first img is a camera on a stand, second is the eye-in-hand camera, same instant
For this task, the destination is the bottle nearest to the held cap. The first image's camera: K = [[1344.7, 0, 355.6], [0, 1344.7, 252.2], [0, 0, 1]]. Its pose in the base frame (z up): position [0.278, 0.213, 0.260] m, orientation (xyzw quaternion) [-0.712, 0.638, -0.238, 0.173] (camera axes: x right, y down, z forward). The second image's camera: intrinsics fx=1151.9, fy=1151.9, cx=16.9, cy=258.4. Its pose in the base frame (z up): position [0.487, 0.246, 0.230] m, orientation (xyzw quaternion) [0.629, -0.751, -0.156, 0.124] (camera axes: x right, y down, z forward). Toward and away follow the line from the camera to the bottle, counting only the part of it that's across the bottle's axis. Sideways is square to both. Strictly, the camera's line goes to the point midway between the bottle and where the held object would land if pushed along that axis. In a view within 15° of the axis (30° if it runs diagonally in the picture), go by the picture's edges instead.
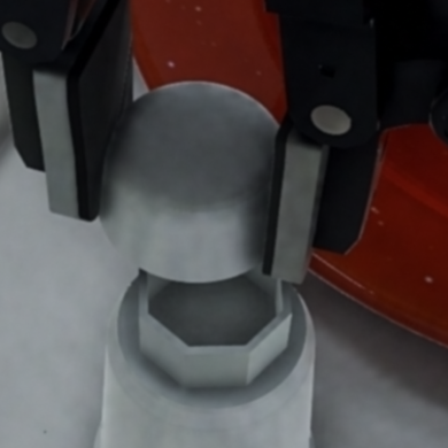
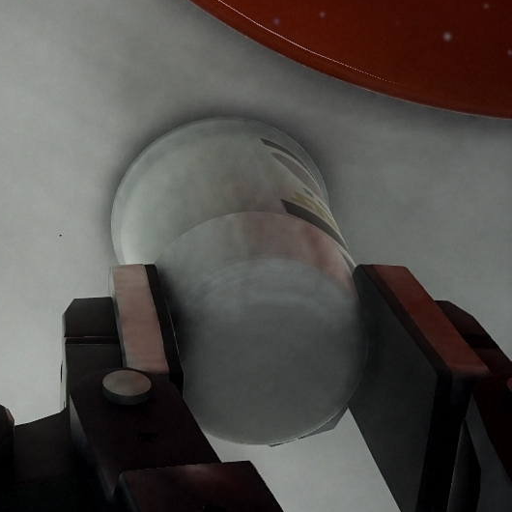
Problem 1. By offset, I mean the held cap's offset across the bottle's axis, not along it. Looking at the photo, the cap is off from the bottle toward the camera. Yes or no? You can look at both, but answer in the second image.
Yes
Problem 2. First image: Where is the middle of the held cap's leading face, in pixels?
(196,200)
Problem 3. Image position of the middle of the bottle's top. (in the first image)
(214,287)
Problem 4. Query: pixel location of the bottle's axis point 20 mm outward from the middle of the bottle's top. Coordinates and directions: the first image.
(218,217)
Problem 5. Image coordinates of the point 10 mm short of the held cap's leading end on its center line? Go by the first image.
(197,164)
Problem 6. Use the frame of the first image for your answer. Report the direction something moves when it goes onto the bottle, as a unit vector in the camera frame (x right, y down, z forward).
[-0.12, 0.55, 0.83]
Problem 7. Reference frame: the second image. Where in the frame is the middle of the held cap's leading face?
(246,313)
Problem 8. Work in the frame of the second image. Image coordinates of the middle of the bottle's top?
(282,373)
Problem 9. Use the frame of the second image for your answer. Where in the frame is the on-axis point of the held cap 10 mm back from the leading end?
(258,344)
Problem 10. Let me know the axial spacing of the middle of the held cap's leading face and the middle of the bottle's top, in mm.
4
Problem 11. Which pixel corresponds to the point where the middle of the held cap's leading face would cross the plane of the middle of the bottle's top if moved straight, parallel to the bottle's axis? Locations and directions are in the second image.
(241,301)
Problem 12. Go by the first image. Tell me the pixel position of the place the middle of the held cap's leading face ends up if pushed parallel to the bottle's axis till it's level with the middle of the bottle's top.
(195,216)
